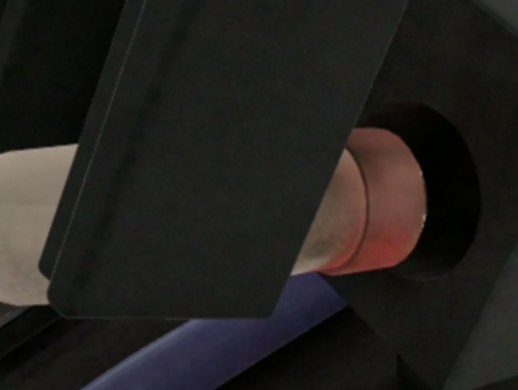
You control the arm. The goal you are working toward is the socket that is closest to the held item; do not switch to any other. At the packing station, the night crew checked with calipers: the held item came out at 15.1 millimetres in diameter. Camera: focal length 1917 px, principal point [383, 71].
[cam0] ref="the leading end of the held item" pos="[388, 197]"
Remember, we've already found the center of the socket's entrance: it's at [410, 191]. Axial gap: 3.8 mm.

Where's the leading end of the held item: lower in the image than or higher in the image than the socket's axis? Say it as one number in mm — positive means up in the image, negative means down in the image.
-0.2
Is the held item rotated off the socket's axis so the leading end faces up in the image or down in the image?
down
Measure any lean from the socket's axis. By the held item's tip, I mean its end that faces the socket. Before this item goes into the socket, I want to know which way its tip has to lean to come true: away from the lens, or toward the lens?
Away from the lens
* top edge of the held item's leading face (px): [379, 128]
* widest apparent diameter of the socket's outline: 181 px
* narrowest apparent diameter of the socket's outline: 133 px
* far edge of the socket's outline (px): [347, 203]
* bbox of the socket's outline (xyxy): [345, 100, 480, 281]
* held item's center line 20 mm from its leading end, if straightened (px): [252, 223]
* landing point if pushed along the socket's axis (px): [412, 192]
